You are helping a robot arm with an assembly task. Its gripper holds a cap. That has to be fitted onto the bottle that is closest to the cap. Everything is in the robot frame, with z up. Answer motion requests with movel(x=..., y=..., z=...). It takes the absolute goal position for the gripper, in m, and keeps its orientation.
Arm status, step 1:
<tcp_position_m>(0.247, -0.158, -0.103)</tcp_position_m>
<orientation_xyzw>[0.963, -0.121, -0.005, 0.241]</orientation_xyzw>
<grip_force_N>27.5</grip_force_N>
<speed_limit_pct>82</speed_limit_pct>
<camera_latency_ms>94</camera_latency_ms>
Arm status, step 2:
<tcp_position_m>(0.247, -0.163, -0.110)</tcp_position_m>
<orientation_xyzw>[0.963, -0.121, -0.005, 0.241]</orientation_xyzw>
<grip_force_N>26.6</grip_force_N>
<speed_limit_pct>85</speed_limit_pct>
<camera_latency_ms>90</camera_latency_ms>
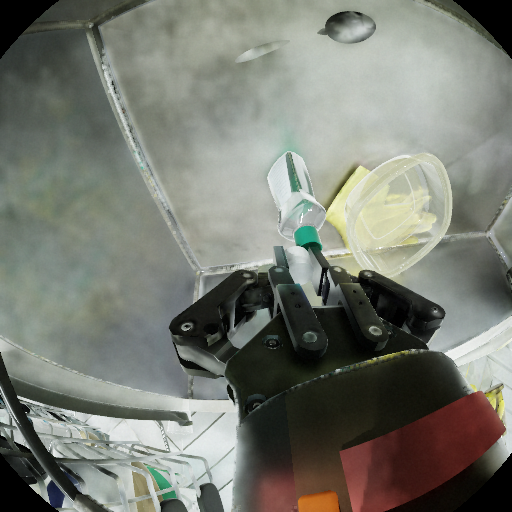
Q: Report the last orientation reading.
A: [0.963, -0.121, -0.005, 0.241]
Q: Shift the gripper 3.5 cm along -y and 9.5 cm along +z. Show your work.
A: Now at (0.247, -0.163, -0.110)
Move by (0.000, -0.035, 0.095)
x: 0.247 + 0.000 = 0.247
y: -0.163 - 0.035 = -0.198
z: -0.110 + 0.095 = -0.015
=> movel(x=0.247, y=-0.198, z=-0.015)
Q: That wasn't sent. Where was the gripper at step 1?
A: (0.247, -0.158, -0.103)
